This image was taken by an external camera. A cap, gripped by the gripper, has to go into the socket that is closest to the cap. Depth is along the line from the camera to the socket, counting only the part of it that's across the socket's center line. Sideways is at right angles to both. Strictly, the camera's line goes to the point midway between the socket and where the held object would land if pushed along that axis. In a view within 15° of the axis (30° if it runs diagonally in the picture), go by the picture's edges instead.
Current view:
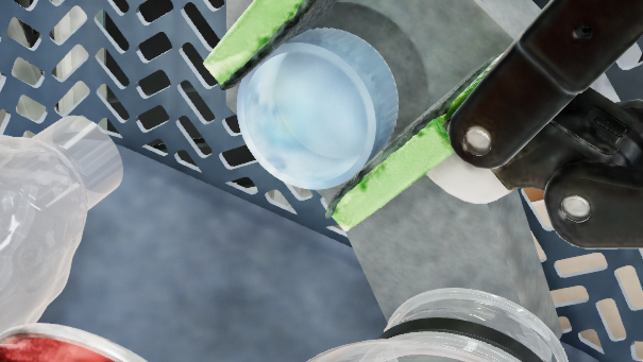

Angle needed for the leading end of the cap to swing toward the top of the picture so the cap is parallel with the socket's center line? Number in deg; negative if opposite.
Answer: 4

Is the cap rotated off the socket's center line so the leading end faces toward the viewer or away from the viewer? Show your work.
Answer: If it were straight, the cap would be seen about 39° from end-on
It's seen about 27° from end-on
Its tail end leans 39 - 27 = 12° toward the viewer, so its leading end points away from the viewer
So: away

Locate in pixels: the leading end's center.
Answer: [335, 96]

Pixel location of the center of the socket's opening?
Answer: [355, 77]

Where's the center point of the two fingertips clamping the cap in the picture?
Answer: [302, 124]

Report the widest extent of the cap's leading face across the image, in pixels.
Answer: 138 px

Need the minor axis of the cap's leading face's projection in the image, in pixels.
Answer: 122 px

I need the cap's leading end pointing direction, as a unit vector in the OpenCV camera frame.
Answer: [0.40, -0.39, 0.83]

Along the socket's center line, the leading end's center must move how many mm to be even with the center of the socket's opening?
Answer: 9.7 mm

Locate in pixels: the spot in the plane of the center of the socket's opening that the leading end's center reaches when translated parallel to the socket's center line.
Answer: [355, 77]

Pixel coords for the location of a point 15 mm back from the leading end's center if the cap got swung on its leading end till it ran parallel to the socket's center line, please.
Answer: [300, 128]
